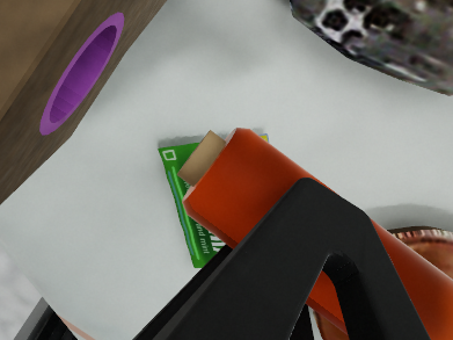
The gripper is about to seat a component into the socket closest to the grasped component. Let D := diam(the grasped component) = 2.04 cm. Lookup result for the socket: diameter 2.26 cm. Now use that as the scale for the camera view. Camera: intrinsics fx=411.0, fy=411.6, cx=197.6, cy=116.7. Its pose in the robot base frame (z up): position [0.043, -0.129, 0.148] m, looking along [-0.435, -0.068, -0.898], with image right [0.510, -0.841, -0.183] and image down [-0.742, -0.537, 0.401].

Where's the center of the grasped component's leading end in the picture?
x=193, y=152

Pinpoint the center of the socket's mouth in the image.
x=84, y=74

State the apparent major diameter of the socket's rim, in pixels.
117 px

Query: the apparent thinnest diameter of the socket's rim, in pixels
26 px

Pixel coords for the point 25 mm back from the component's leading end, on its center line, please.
x=296, y=228

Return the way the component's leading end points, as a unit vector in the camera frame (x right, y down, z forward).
[-0.80, -0.60, 0.02]

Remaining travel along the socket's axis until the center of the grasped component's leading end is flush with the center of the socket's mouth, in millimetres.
26 mm

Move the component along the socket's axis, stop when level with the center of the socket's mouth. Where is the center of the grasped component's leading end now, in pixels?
x=78, y=79

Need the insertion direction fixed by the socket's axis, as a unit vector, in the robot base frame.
[0.00, 1.00, 0.00]

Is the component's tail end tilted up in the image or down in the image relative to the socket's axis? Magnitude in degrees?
down, 4°

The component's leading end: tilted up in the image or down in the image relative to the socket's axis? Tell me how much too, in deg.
up, 4°

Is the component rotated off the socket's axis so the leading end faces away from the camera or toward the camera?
away

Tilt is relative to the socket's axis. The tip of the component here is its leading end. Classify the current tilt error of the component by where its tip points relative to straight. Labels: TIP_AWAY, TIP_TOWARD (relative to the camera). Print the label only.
TIP_AWAY

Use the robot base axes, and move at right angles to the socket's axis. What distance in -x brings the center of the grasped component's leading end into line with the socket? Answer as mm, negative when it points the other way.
0

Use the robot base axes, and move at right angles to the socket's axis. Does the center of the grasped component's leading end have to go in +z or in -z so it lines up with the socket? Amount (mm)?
-z, 3 mm

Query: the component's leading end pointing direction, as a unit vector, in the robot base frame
[0.02, 0.99, -0.11]

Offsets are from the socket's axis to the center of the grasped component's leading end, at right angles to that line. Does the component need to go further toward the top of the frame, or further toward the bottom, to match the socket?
Further toward the top

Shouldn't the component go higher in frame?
Yes

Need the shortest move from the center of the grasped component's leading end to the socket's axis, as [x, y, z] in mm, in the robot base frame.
[0.0, 0.0, -2.9]

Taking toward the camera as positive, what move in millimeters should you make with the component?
-3 mm

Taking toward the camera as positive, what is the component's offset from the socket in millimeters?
3 mm
